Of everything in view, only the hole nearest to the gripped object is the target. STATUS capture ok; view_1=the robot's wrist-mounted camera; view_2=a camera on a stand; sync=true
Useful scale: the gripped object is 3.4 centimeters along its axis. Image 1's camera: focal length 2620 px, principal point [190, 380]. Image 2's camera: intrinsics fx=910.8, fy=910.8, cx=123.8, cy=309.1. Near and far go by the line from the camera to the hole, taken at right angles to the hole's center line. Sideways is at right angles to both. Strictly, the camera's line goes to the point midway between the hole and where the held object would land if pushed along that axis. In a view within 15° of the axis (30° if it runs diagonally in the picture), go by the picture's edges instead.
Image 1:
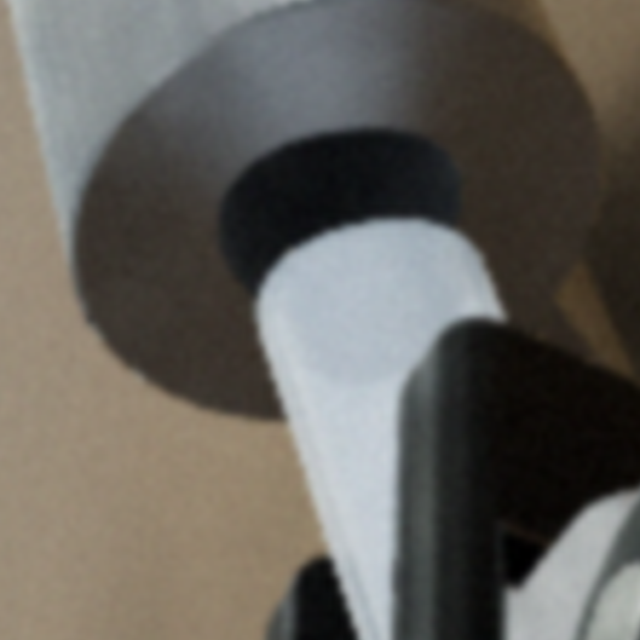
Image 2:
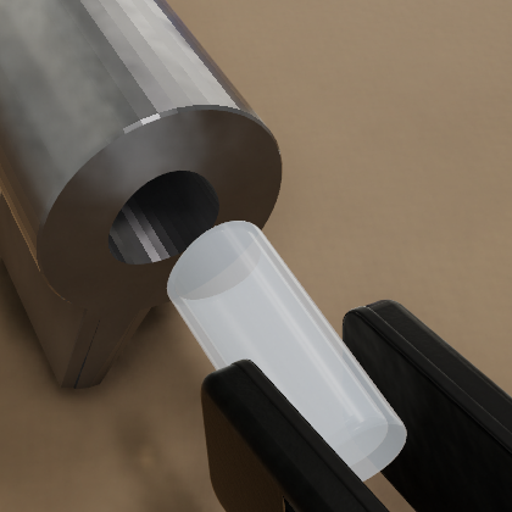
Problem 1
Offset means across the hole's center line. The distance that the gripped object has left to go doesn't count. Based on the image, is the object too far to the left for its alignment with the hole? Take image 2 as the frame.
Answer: No
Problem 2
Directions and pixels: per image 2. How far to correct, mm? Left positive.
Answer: 3.0 mm
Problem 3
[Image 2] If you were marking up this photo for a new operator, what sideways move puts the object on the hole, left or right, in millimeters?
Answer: Left, 3.0 mm
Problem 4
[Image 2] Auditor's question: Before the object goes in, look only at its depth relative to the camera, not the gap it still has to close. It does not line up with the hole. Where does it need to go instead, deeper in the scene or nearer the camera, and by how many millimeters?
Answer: Deeper in the scene, 1.0 mm
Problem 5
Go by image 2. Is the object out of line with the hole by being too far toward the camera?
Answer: Yes
